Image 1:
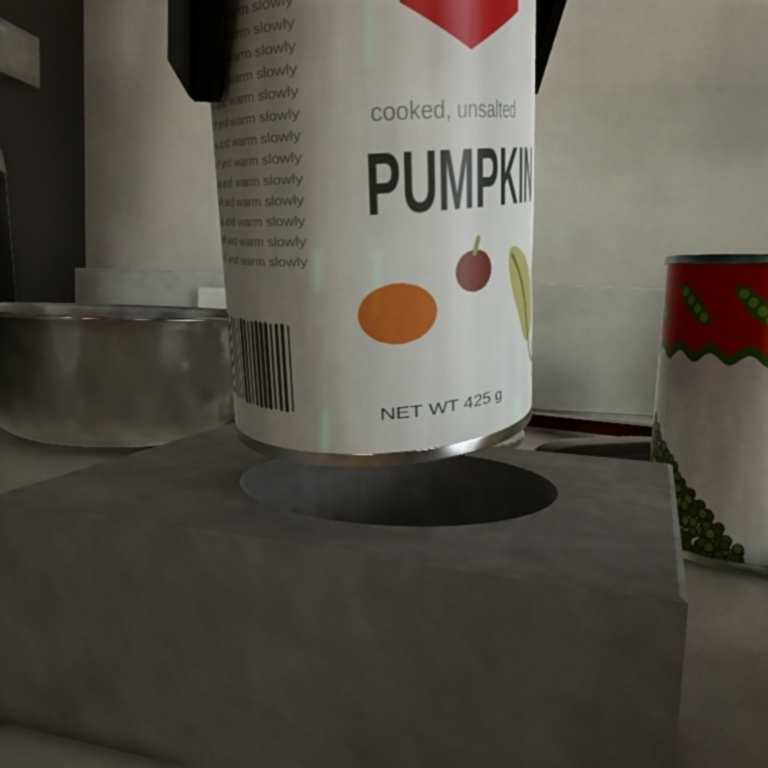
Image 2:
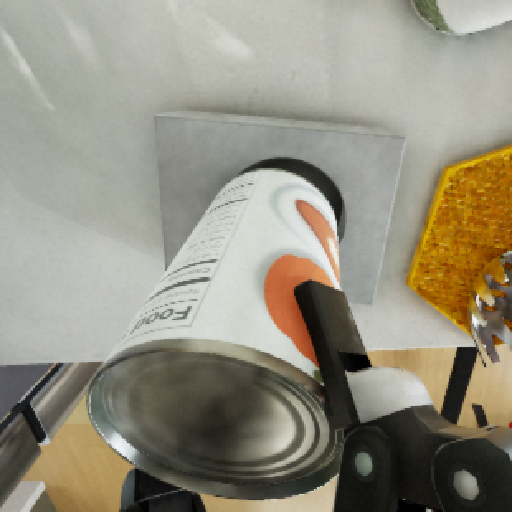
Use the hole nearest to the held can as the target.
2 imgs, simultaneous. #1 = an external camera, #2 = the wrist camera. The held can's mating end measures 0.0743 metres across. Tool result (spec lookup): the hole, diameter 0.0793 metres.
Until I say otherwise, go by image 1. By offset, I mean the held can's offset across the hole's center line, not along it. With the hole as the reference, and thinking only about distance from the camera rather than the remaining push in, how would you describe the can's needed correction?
Closer to the camera
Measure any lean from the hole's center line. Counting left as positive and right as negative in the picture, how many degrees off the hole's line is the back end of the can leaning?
4.2°
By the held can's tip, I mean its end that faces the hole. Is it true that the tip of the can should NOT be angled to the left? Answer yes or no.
no
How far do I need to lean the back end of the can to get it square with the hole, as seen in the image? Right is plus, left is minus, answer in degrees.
4.2°
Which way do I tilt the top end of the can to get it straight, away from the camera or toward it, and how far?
Away from the camera, 7.2 degrees
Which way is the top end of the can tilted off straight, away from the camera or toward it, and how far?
Toward the camera, 7.2 degrees
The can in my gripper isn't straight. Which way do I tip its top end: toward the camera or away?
Away from the camera.
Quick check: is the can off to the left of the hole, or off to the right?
It's off to the left.
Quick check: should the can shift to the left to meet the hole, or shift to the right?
It should shift to the right.
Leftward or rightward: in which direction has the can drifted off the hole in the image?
Leftward
